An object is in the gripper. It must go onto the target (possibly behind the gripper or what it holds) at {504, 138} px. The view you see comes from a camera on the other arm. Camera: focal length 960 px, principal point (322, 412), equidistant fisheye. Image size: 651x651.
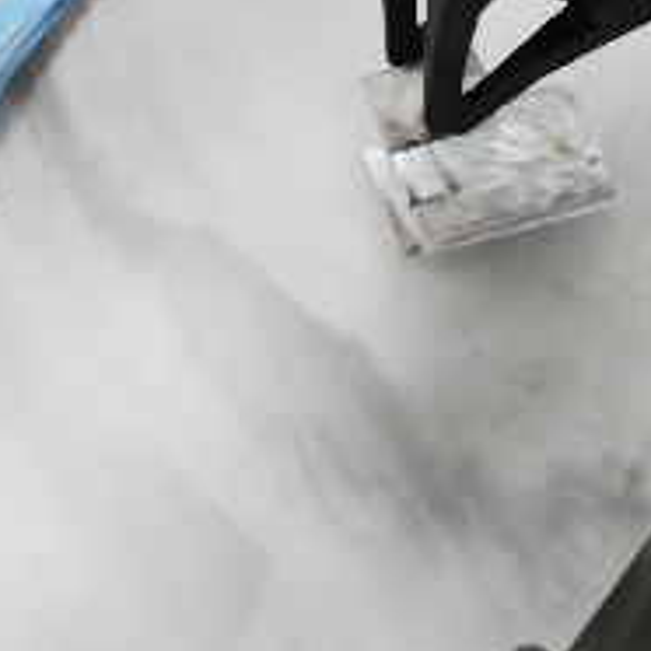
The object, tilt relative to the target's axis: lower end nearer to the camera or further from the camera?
nearer
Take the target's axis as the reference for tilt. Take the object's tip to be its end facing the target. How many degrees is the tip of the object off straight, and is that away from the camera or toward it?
7°, toward the camera
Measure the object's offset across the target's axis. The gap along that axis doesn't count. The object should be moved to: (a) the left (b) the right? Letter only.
b
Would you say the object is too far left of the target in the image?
Yes
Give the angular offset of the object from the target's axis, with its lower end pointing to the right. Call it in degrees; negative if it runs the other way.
+13
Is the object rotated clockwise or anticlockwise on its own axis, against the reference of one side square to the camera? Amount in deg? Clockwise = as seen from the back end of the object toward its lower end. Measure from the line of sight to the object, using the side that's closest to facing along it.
anticlockwise, 10 deg
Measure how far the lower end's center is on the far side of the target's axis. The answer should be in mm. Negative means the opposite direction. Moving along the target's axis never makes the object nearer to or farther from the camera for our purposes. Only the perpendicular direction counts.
-12.6
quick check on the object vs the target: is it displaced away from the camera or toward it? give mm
toward the camera, 12.6 mm
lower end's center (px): (433, 107)
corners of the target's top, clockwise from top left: (418, 118), (553, 88), (589, 159), (450, 193)
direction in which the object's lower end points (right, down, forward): [0.22, 0.47, 0.86]
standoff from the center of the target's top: 26.4 mm
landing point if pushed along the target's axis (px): (427, 153)
